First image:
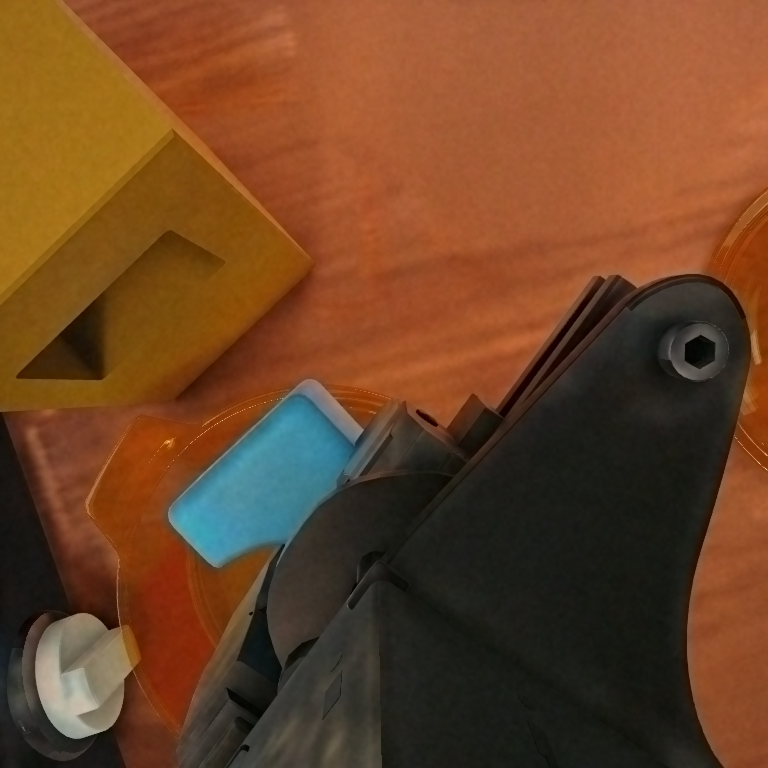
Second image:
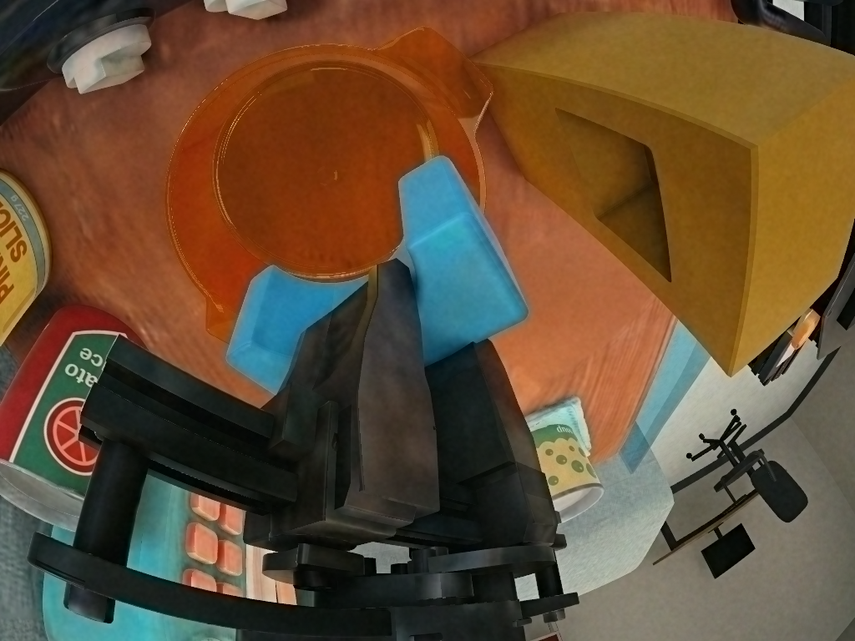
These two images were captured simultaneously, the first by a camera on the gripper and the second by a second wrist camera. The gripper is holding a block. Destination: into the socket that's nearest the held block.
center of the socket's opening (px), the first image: [131, 313]
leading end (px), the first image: [242, 437]
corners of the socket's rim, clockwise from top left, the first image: [12, 378], [168, 228], [226, 261], [102, 380]
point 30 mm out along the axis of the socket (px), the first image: [247, 442]
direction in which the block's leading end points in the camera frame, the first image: [-0.68, -0.73, -0.08]
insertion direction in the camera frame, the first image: [-0.68, -0.73, 0.06]
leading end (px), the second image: [489, 230]
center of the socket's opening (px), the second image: [616, 191]
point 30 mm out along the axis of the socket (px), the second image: [499, 264]
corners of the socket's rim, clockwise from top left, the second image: [553, 106], [651, 147], [672, 284], [595, 217]
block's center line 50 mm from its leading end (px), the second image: [313, 327]
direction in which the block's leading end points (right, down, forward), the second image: [0.85, -0.43, -0.30]
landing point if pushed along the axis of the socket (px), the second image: [590, 168]
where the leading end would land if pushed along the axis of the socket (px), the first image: [142, 326]
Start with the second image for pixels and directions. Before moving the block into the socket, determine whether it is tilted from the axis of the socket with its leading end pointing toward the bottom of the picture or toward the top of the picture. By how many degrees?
down, 5°
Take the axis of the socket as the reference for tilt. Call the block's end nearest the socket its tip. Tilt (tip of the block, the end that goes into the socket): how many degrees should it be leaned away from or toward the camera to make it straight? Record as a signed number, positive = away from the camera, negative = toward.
6°
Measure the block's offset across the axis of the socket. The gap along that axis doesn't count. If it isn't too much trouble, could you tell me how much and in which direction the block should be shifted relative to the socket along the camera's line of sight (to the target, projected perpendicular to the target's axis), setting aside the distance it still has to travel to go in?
6.0 mm toward the camera
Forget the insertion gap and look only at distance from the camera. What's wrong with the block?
Too far from the camera.
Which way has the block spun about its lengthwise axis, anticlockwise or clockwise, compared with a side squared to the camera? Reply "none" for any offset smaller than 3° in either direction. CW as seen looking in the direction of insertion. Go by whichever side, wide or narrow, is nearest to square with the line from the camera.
clockwise
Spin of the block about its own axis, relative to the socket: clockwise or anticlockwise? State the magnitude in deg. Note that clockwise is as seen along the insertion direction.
0°
